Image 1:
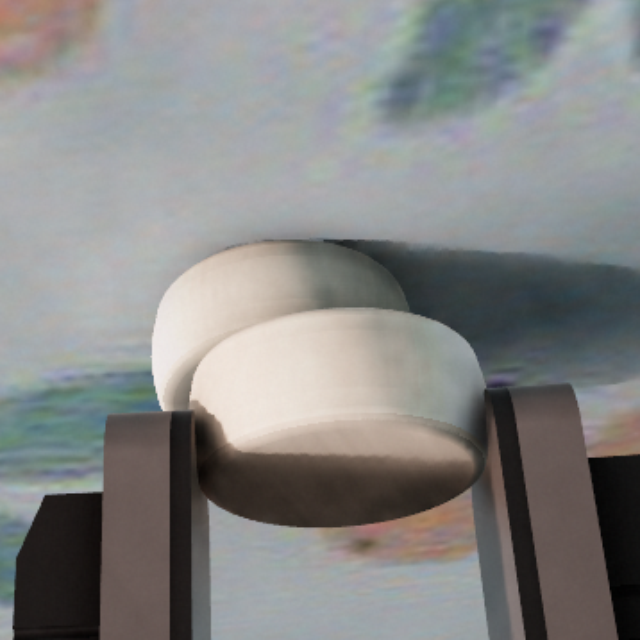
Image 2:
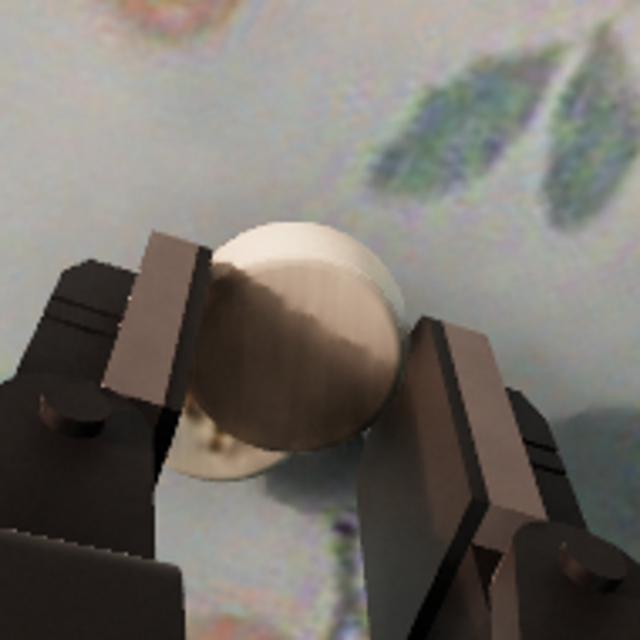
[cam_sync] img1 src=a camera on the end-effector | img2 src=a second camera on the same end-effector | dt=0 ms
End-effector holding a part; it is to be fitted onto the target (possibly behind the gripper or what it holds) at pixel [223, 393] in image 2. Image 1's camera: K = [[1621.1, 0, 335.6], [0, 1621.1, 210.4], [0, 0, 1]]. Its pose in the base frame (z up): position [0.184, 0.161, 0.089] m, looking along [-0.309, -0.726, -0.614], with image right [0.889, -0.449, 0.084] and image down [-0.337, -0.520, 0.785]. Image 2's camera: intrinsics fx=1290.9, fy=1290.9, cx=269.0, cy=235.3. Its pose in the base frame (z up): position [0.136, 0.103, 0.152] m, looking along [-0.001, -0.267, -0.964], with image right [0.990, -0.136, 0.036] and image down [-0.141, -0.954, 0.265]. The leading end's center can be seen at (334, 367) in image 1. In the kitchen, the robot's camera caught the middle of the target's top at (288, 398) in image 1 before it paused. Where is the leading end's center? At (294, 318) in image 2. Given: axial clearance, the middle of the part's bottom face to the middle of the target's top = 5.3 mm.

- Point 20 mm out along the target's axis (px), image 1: (303, 600)
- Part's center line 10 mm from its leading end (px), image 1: (343, 479)
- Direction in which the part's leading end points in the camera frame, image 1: [-0.07, -0.86, 0.51]
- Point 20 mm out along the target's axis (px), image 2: (224, 468)
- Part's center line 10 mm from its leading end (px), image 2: (294, 359)
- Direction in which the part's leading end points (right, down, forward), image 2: [0.01, -0.37, 0.93]
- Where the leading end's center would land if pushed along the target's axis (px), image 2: (291, 303)
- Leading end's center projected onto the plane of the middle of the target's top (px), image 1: (329, 315)
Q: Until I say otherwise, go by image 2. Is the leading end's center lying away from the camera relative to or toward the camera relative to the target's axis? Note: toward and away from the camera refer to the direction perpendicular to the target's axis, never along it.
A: Toward
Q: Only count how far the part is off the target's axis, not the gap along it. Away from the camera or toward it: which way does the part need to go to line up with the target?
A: away
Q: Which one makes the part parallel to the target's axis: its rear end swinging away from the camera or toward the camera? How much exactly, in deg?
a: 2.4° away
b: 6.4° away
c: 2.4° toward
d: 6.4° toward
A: d
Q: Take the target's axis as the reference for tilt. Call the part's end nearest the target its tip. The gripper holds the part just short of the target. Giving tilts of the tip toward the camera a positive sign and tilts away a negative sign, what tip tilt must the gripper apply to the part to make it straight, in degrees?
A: -6.4°
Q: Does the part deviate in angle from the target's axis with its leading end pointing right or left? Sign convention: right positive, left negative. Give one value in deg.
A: 3.3
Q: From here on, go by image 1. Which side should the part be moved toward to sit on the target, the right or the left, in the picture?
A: left
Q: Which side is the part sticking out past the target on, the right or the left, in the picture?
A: right
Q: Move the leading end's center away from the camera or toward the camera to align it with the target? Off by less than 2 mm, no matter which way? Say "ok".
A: Away
